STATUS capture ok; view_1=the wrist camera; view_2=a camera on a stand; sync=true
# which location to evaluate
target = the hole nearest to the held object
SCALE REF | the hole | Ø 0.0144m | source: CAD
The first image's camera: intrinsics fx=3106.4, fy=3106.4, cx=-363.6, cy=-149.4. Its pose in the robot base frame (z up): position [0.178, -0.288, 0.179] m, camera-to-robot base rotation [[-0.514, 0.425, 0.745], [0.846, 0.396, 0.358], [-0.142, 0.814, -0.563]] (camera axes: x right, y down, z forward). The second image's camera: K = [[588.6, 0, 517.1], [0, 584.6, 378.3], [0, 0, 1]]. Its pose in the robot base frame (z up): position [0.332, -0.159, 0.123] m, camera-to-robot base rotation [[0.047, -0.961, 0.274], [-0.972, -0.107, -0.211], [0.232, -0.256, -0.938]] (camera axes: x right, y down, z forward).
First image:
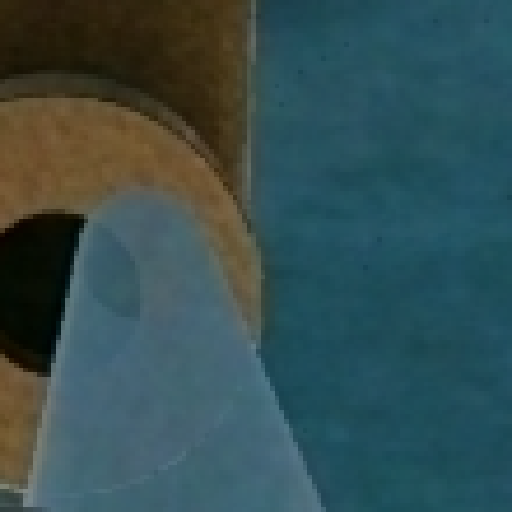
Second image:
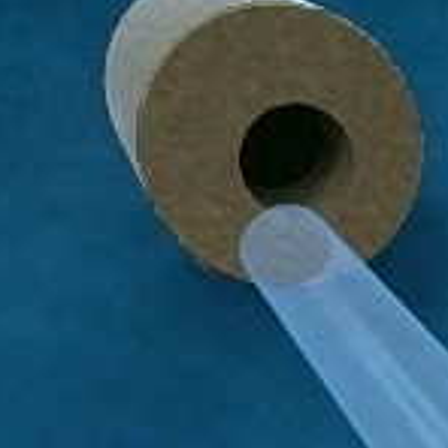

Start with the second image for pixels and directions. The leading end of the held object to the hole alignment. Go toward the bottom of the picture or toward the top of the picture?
up
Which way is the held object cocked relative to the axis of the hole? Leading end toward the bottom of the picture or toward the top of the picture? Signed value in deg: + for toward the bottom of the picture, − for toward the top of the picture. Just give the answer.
-2.7
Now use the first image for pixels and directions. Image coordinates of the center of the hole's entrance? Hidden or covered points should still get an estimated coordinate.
(57, 294)
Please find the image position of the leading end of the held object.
(143, 254)
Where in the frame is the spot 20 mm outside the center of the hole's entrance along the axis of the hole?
(56, 327)
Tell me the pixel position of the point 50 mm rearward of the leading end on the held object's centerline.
(148, 305)
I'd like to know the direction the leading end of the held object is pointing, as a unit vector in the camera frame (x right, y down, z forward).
[0.15, 0.06, 0.99]
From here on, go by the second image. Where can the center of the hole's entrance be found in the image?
(300, 163)
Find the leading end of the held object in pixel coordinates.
(287, 248)
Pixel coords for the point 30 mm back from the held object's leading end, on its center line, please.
(405, 393)
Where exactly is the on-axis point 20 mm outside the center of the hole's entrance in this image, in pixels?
(362, 223)
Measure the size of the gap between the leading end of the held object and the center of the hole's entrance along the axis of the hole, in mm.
9 mm
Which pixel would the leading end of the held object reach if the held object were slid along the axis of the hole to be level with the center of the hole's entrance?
(265, 220)
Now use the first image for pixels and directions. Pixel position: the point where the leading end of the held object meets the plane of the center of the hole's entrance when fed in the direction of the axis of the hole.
(141, 242)
